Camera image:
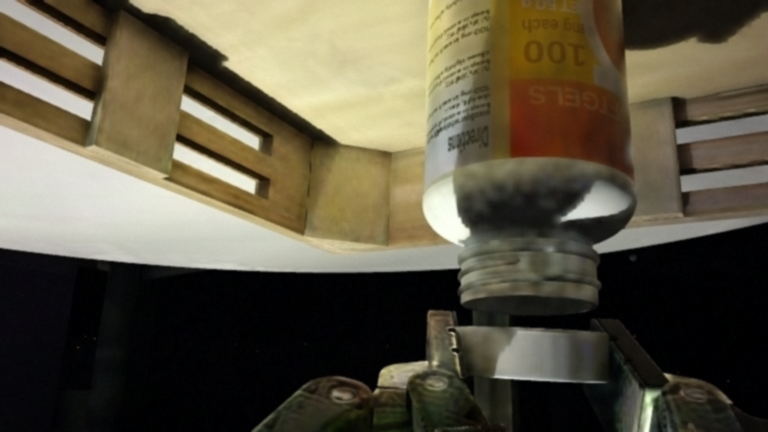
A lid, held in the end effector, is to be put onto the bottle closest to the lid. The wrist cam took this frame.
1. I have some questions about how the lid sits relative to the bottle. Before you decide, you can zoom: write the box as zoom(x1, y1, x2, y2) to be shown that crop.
zoom(420, 202, 650, 432)
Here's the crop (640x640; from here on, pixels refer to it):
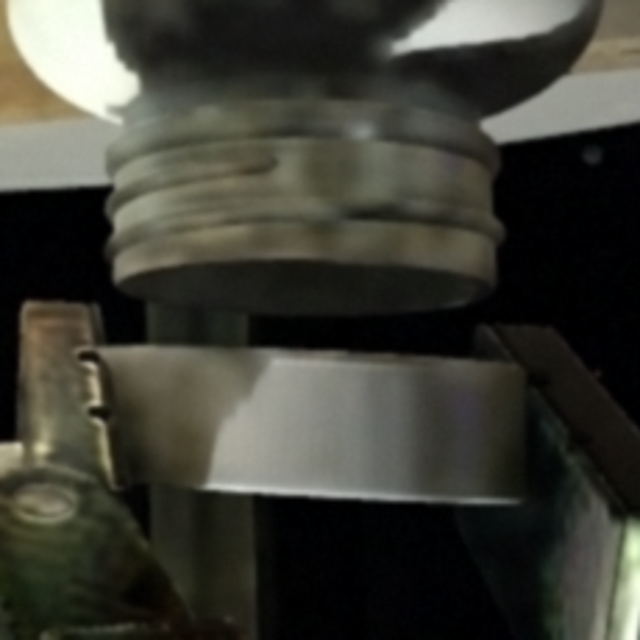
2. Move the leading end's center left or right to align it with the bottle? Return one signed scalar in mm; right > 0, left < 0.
1
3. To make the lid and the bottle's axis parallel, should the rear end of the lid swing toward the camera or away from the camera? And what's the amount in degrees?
toward, 4°
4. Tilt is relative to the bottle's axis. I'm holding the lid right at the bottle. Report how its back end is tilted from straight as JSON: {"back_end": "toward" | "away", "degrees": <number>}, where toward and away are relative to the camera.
{"back_end": "away", "degrees": 4}
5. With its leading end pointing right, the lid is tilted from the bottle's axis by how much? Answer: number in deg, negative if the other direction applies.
1
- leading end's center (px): (296, 359)
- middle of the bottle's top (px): (300, 290)
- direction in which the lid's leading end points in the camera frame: [0.05, -0.98, 0.21]
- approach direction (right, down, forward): [0.05, -0.96, 0.29]
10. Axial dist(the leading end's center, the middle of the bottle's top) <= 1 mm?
no
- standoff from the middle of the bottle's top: 6 mm
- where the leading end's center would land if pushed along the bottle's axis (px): (295, 290)
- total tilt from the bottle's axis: 4°
